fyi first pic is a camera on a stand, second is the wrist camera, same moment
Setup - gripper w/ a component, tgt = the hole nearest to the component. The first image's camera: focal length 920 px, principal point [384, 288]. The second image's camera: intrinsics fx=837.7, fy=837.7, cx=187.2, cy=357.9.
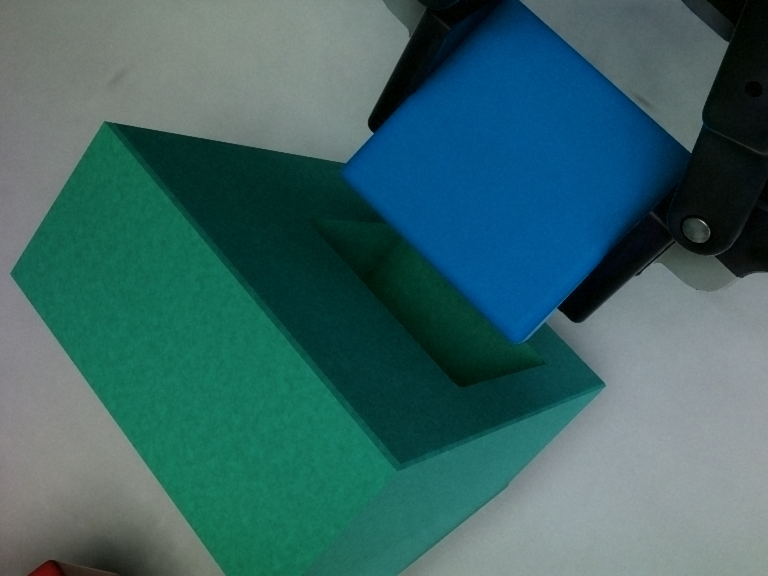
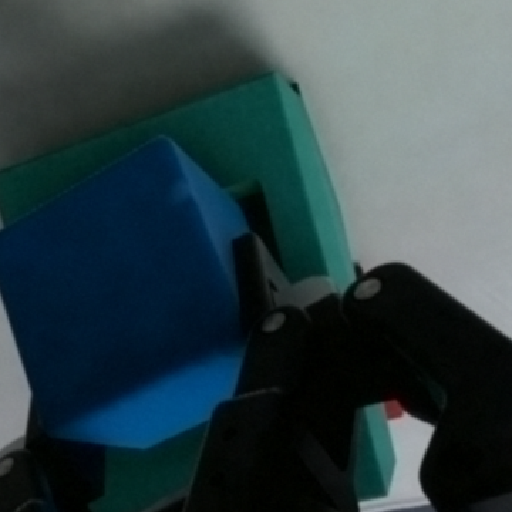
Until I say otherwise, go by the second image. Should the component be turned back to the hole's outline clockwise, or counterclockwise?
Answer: clockwise

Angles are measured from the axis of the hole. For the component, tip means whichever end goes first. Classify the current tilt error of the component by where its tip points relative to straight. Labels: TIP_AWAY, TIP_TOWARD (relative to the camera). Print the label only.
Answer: TIP_TOWARD

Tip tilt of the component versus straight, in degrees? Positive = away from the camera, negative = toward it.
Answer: -3°

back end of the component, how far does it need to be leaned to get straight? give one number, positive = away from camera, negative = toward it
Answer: -3°

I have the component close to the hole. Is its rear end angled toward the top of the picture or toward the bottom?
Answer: Top

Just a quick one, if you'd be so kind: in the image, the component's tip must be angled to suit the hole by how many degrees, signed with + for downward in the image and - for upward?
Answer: -16°

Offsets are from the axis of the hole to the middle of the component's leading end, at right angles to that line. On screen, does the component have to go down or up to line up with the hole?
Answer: Up

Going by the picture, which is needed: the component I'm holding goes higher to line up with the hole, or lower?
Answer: higher

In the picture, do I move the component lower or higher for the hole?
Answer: Move it higher in the picture.
